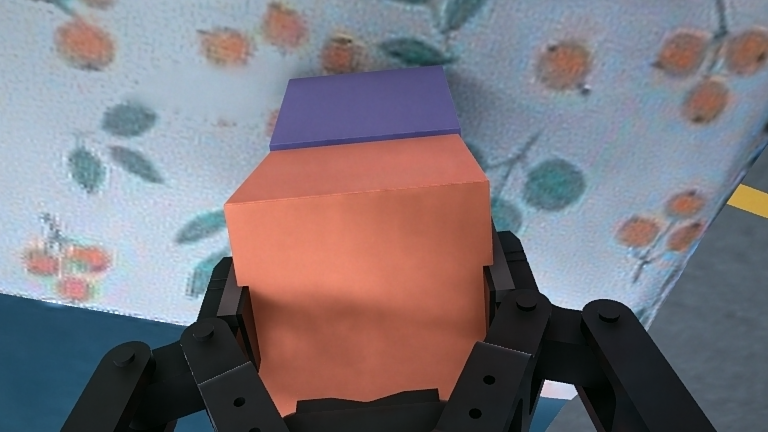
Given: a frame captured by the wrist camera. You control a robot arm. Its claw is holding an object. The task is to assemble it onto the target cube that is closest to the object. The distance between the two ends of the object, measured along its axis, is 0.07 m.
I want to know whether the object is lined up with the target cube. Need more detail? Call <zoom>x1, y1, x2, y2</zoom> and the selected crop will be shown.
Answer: <zoom>130, 22, 540, 432</zoom>
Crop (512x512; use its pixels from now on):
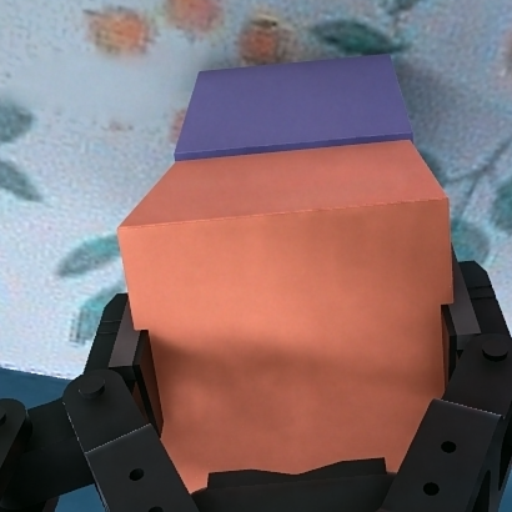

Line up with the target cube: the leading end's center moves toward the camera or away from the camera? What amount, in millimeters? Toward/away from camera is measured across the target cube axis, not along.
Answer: 0 mm

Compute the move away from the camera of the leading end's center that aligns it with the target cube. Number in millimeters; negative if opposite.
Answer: 0

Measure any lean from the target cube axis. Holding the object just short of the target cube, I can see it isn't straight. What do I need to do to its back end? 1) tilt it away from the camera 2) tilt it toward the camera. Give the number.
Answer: 1

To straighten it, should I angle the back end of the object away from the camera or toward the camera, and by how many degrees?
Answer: Away from the camera, 15.4 degrees

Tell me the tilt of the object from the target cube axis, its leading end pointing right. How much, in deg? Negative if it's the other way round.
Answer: 1.2

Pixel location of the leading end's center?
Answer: [303, 262]

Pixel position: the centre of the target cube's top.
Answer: [304, 244]

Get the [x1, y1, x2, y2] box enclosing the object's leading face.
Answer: [174, 139, 423, 374]

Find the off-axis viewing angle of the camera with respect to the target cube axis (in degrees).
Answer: 32.8°

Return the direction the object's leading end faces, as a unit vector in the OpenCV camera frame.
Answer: [0.00, -0.30, 0.95]

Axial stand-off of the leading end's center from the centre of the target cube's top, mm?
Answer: 10 mm

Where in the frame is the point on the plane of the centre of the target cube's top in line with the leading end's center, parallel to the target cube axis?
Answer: [303, 244]

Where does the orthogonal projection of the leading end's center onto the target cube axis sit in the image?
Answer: [304, 261]

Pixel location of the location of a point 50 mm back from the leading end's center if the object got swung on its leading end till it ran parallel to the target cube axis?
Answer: [305, 373]
